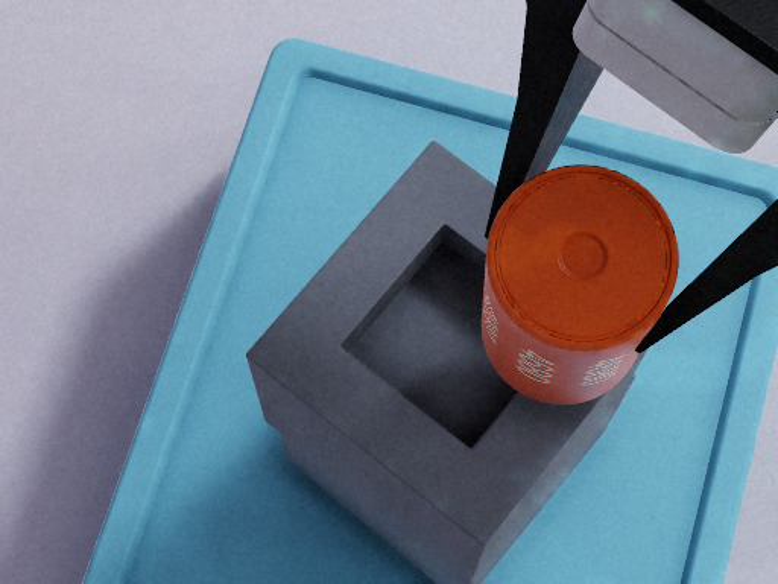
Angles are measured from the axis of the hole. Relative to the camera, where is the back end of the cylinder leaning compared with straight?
Toward the camera

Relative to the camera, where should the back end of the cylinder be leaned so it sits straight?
Away from the camera

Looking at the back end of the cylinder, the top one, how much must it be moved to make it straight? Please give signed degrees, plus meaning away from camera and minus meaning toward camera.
+6°

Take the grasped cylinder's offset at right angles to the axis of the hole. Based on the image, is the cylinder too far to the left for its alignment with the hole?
No

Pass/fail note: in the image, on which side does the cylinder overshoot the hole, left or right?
Right

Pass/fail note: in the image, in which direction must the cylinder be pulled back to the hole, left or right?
Left
